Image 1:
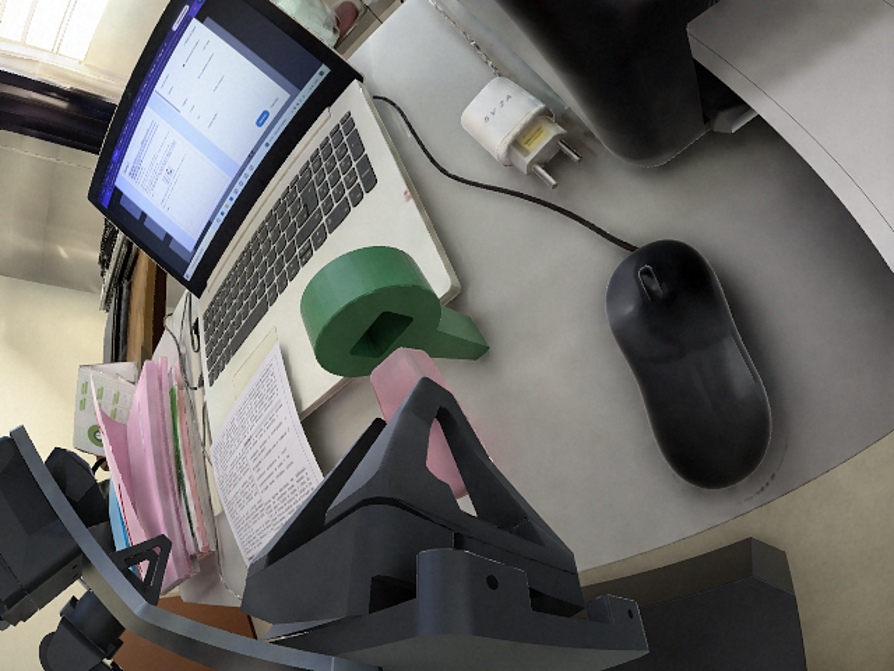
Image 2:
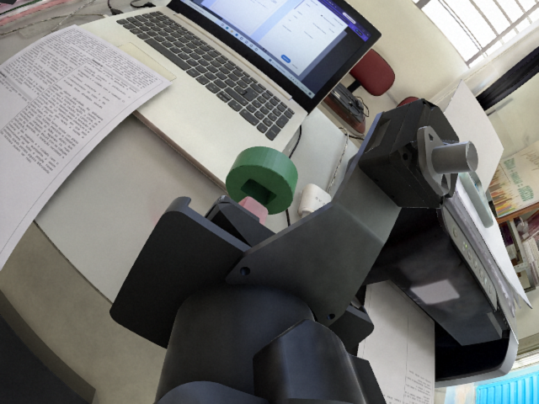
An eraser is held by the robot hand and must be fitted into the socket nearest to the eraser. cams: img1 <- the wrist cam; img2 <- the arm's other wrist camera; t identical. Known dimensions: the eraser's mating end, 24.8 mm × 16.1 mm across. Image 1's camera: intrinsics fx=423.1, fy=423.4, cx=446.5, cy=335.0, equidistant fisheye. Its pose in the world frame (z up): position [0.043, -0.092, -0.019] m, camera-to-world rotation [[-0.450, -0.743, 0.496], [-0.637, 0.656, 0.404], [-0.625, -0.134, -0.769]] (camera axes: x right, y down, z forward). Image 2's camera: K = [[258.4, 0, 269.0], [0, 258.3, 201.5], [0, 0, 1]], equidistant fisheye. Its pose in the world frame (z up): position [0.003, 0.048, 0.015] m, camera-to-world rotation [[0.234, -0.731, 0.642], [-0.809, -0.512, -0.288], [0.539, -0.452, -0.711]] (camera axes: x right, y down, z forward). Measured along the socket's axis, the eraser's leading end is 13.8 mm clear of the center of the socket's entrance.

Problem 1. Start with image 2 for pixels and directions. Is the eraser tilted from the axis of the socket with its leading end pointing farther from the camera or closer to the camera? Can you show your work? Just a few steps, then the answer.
If it were straight, the eraser would be seen about 52° from end-on
It's seen about 55° from end-on
Its tail end leans 55 - 52 = 3° farther from the camera, so its leading end points closer to the camera
Final answer: Closer
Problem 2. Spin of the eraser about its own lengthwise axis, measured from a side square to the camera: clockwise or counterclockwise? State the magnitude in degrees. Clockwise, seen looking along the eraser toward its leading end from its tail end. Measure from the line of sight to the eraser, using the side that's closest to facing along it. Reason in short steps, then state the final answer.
Across its leading end, its midline runs from [244, 198] to [263, 212]
Square to the camera, that would run from [242, 200] to [265, 210]
So it's rolled about 19° clockwise
Final answer: Clockwise, 19°
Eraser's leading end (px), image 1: [395, 360]
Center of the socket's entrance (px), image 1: [381, 336]
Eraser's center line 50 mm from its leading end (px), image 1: [452, 469]
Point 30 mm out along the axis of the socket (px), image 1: [409, 393]
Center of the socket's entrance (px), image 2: [258, 192]
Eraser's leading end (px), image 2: [254, 205]
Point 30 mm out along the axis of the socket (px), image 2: [247, 220]
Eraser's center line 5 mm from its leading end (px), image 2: [251, 210]
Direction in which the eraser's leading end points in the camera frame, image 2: [0.30, -0.74, 0.60]
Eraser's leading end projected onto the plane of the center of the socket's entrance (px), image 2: [258, 192]
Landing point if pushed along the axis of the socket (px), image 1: [382, 335]
